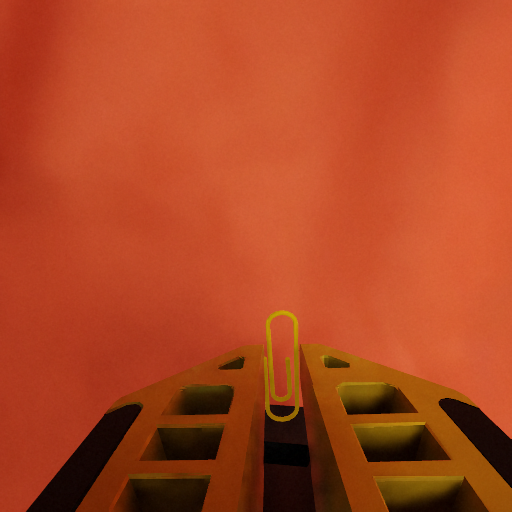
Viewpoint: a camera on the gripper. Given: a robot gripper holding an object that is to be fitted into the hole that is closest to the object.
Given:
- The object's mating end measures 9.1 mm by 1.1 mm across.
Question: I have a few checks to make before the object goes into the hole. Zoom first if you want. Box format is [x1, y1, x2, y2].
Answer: [170, 312, 370, 512]
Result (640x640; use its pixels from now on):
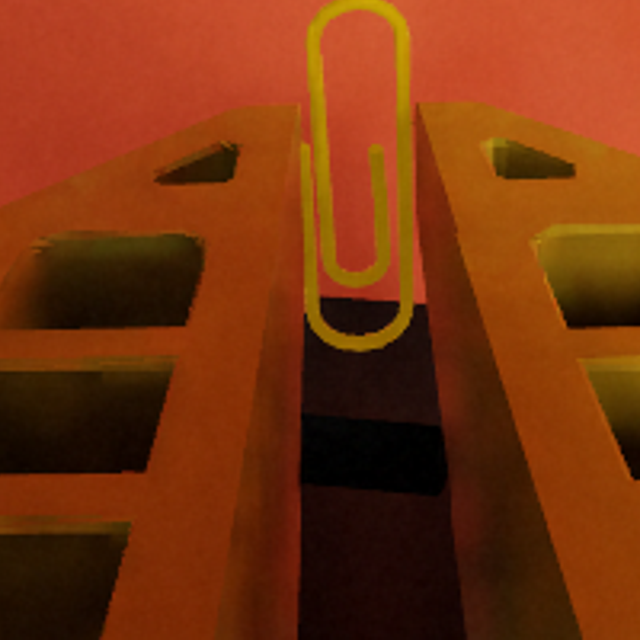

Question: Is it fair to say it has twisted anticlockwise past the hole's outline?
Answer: Yes

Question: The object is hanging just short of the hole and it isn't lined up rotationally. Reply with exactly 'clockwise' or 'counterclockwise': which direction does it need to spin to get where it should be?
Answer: clockwise

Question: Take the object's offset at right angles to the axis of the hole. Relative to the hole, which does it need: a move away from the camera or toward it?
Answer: toward

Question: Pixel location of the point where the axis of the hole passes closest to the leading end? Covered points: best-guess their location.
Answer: (362, 369)

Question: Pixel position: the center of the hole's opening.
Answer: (367, 453)

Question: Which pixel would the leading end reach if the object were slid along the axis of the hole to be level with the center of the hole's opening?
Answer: (366, 432)

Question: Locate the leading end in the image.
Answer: (361, 348)

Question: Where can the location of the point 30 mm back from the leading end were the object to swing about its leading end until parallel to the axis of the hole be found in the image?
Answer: (347, 90)

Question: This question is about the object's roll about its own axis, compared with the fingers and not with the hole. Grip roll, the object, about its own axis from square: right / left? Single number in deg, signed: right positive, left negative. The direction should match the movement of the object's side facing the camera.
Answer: 2

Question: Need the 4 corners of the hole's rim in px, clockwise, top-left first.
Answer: (291, 412), (449, 426), (448, 497), (282, 481)

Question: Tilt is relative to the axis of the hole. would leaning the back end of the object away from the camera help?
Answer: no
